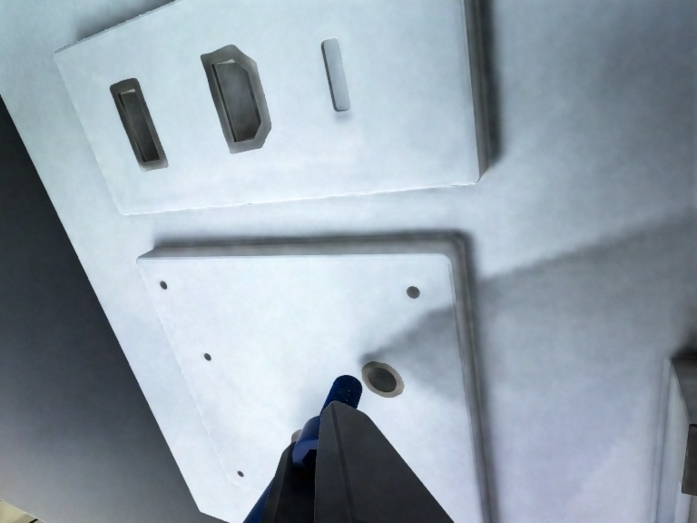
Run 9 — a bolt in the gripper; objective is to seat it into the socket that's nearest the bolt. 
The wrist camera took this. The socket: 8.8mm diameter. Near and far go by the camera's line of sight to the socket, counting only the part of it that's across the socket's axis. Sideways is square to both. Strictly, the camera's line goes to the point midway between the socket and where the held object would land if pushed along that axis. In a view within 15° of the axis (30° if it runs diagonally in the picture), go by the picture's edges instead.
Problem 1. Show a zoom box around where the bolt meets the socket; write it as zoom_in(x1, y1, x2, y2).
zoom_in(280, 310, 420, 450)
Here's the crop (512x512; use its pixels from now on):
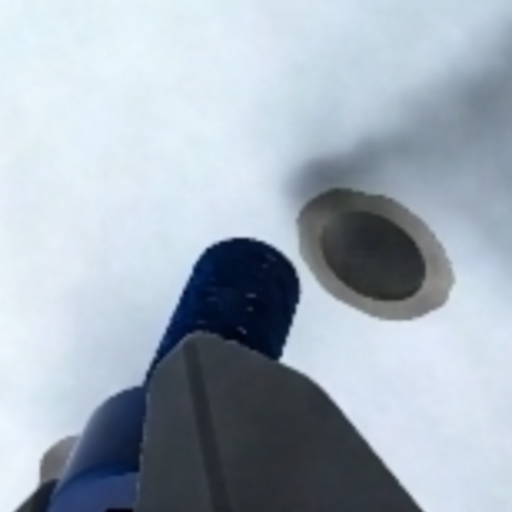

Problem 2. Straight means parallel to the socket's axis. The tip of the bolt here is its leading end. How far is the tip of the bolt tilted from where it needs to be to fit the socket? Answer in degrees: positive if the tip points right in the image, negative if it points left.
-8.0°

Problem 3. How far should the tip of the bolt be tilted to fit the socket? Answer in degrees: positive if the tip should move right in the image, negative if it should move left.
+8.0°

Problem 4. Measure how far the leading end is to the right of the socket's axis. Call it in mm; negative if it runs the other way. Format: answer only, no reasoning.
-7.1

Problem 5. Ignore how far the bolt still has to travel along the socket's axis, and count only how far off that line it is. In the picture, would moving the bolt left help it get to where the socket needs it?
No

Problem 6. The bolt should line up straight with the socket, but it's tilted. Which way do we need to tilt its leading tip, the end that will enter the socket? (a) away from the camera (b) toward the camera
b

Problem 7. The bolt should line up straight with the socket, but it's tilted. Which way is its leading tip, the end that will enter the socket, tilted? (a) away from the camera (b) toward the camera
a

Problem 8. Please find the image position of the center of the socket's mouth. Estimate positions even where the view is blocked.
(372,256)

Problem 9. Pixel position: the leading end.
(247,281)

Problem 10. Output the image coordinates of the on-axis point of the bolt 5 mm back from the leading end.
(232,320)

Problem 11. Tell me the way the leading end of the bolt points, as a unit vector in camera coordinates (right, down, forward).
[0.21, -0.30, 0.93]

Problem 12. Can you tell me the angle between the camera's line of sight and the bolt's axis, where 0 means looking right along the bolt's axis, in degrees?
35.9°

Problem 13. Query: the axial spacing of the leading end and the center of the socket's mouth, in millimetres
7.4 mm

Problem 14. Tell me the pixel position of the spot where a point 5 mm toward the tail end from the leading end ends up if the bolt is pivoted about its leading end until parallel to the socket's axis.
(218,325)

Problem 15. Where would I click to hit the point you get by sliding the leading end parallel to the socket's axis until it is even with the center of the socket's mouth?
(286,221)
